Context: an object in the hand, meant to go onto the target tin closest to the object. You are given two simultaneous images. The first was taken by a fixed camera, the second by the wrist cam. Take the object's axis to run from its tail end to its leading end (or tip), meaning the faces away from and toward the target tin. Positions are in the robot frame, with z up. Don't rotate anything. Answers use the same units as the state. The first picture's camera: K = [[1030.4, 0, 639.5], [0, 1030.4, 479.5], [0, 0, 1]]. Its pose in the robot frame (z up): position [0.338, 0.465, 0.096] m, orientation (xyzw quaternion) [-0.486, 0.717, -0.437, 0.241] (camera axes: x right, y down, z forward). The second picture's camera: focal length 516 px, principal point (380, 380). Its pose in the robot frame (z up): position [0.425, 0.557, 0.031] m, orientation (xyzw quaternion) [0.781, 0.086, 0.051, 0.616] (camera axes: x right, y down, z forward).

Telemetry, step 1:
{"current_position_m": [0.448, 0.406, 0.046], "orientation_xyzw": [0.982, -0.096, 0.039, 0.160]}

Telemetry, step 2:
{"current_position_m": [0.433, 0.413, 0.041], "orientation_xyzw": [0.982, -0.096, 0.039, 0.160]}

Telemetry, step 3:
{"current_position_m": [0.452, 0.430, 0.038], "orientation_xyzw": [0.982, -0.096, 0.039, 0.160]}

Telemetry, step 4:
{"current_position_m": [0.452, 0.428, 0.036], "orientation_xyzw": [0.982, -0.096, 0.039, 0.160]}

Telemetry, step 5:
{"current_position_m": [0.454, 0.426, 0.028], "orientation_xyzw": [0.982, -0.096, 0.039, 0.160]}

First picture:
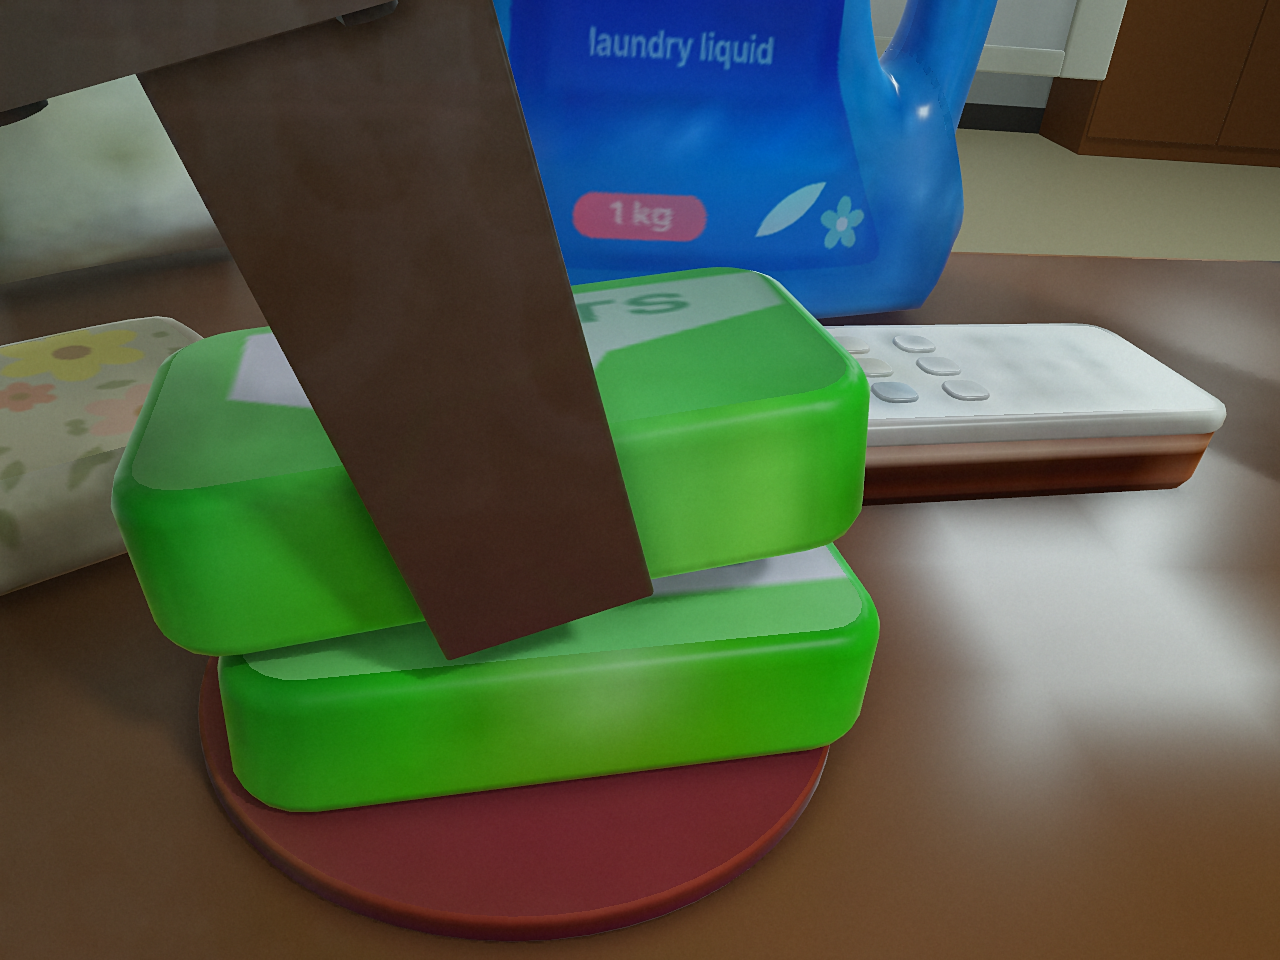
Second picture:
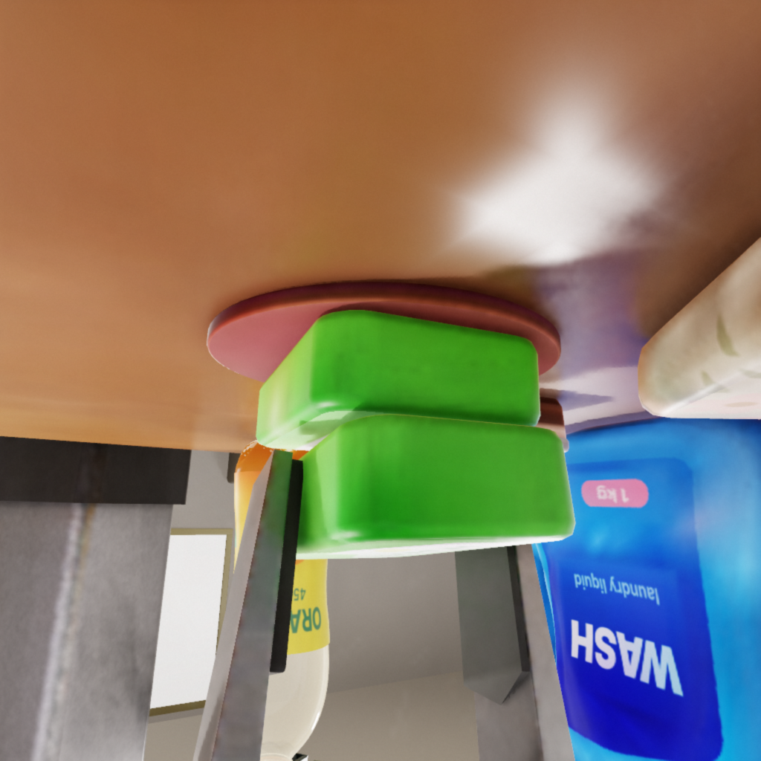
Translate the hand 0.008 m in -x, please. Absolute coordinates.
[0.446, 0.426, 0.028]
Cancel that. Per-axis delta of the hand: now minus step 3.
[0.002, -0.004, -0.010]
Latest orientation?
[0.982, -0.096, 0.039, 0.160]
